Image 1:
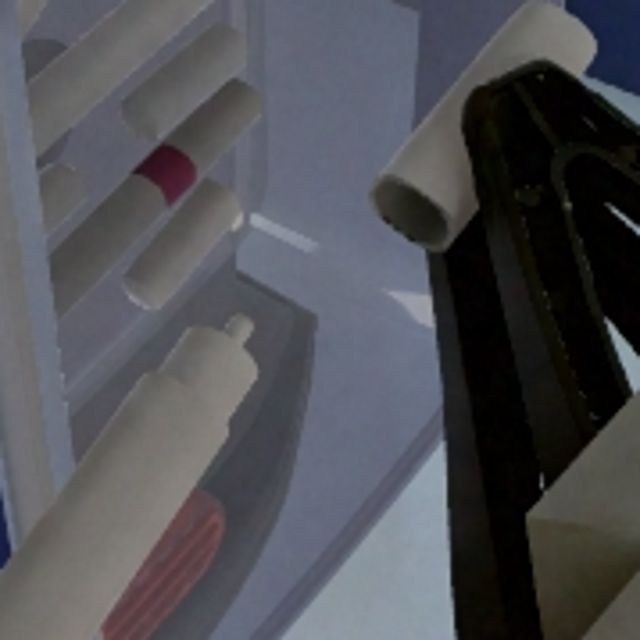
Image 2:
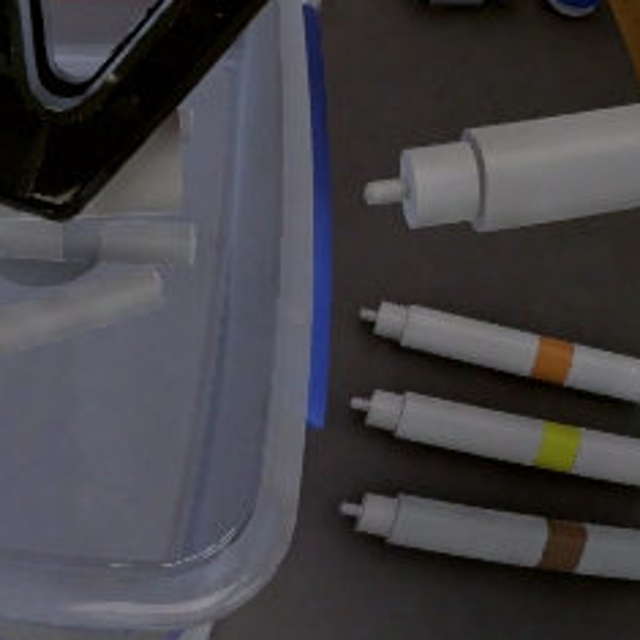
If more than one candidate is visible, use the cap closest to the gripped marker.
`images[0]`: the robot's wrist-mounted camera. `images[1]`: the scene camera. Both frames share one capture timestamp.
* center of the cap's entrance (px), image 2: (180, 158)
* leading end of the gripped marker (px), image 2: (364, 194)
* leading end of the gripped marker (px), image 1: (246, 317)
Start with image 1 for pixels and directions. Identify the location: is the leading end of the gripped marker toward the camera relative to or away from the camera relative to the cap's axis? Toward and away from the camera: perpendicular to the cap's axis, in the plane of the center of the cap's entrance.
away
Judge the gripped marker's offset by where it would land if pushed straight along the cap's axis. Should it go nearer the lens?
Yes
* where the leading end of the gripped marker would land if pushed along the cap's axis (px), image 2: (181, 206)
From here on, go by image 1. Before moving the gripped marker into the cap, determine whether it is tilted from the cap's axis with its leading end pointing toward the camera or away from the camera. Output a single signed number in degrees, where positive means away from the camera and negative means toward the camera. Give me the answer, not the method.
4.6
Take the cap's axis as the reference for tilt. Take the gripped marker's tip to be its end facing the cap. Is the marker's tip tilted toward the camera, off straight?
No.
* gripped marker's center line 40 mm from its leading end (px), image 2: (623, 157)
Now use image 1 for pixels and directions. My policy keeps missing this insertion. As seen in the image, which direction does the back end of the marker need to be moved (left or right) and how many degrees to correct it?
Left, 4.3 degrees
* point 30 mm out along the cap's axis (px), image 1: (278, 378)
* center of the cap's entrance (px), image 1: (411, 213)
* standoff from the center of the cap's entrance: 25.2 mm
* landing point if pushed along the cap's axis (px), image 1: (358, 184)
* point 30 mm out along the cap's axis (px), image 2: (405, 142)
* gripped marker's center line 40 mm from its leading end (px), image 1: (72, 567)
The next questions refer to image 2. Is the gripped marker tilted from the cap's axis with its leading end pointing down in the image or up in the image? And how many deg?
down, 2.5°
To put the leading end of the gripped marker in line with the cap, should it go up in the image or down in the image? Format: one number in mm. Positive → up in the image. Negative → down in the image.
6.2
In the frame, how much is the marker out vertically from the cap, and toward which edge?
6.2 mm, toward the bottom edge
